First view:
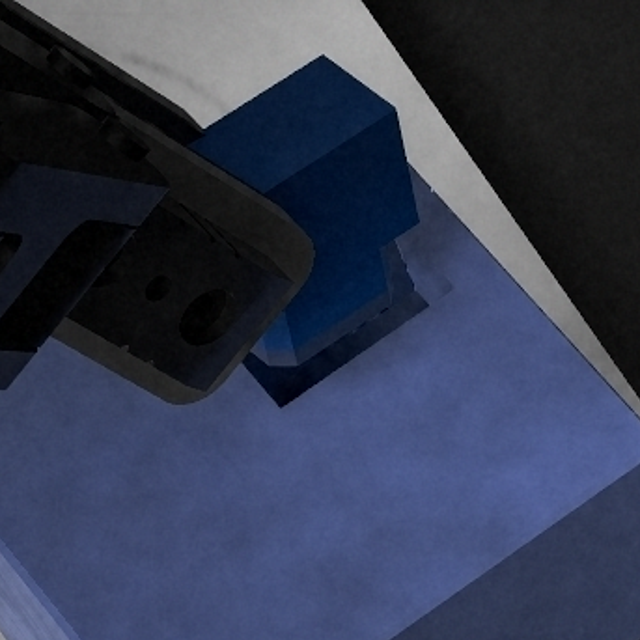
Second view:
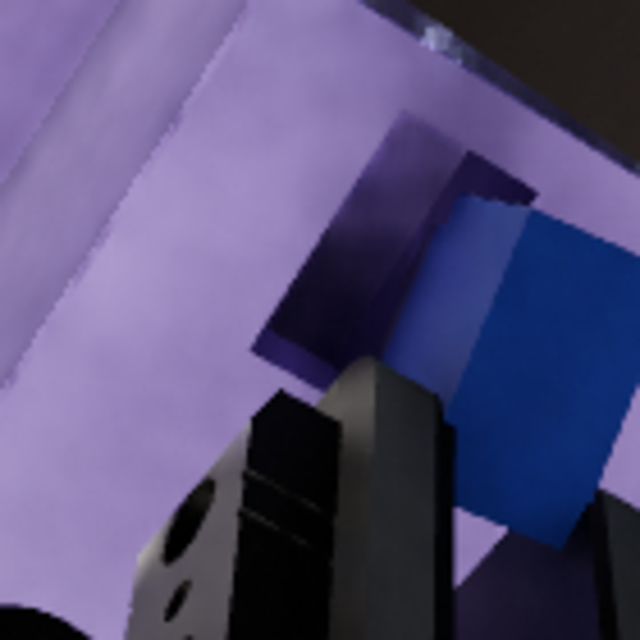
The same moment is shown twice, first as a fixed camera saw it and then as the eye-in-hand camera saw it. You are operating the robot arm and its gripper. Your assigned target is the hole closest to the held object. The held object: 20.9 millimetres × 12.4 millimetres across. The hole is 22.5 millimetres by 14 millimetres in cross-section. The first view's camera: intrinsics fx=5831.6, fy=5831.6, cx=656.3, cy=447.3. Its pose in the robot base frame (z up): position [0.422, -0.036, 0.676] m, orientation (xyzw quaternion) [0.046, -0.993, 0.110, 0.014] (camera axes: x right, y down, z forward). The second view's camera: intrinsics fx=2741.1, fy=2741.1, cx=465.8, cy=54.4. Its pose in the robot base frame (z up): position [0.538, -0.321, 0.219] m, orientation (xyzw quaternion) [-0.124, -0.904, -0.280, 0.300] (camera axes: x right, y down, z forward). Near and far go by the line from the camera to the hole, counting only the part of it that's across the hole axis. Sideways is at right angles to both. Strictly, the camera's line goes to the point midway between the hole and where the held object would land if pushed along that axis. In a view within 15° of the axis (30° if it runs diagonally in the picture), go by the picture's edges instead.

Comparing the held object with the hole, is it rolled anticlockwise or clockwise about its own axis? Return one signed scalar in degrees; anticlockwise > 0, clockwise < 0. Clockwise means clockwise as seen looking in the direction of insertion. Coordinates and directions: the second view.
7
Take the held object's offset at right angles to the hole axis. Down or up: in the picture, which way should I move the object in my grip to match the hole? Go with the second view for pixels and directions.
up
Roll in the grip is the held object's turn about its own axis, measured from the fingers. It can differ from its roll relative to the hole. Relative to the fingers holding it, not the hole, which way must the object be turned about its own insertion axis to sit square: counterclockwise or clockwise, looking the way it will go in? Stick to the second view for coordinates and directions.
Clockwise
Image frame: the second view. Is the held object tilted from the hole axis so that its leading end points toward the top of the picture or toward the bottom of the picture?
down
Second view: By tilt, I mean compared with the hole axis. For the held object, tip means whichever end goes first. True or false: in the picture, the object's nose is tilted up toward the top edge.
False
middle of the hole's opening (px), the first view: (332, 307)
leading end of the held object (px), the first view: (320, 316)
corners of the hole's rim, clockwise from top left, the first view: (210, 326), (383, 207), (455, 288), (280, 408)
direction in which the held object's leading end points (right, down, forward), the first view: [0.12, 0.70, 0.70]
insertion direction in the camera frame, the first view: [0.19, 0.54, 0.82]
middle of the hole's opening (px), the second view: (395, 270)
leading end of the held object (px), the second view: (435, 338)
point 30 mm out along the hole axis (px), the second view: (532, 400)
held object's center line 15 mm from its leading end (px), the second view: (498, 362)
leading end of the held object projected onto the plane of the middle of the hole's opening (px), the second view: (414, 319)
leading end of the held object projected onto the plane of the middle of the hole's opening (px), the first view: (331, 342)
